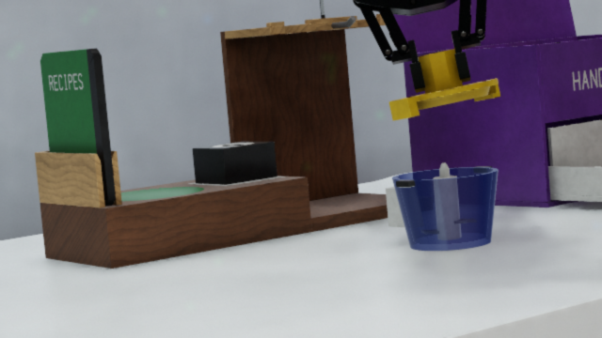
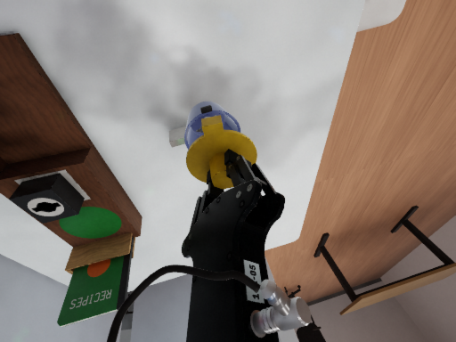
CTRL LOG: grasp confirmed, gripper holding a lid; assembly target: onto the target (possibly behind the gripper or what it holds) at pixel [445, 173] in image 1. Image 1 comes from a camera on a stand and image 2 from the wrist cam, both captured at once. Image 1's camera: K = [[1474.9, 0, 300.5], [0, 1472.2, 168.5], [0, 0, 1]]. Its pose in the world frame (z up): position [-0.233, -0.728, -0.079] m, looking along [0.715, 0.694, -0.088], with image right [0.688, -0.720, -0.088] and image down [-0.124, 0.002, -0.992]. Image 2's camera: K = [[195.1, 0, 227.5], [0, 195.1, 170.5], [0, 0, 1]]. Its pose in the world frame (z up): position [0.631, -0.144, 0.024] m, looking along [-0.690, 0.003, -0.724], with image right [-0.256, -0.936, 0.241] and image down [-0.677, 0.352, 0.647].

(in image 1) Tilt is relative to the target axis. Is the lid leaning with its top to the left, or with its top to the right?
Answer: Top to the left

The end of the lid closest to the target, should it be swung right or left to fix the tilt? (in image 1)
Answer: It should be swung left.

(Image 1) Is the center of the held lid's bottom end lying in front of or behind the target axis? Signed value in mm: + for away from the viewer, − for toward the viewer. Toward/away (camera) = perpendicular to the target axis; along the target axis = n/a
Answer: 3.9

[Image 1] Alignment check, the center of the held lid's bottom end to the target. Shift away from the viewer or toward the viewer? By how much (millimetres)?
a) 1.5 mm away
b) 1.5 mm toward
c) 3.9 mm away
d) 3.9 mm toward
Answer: d

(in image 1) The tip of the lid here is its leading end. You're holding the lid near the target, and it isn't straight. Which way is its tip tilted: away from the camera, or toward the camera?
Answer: toward

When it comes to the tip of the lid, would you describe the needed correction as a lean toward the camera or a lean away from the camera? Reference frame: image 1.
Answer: Away
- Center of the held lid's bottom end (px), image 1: (448, 108)
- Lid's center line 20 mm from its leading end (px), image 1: (441, 77)
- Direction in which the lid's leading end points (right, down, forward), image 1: [0.21, 0.98, 0.04]
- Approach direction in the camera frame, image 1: [0.09, 0.99, 0.09]
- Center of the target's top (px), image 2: (213, 137)
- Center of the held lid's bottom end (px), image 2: (220, 153)
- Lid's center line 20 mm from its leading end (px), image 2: (223, 167)
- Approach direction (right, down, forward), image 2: [-0.24, -0.65, 0.72]
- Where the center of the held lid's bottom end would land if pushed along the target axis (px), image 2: (213, 132)
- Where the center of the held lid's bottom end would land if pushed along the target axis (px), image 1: (453, 172)
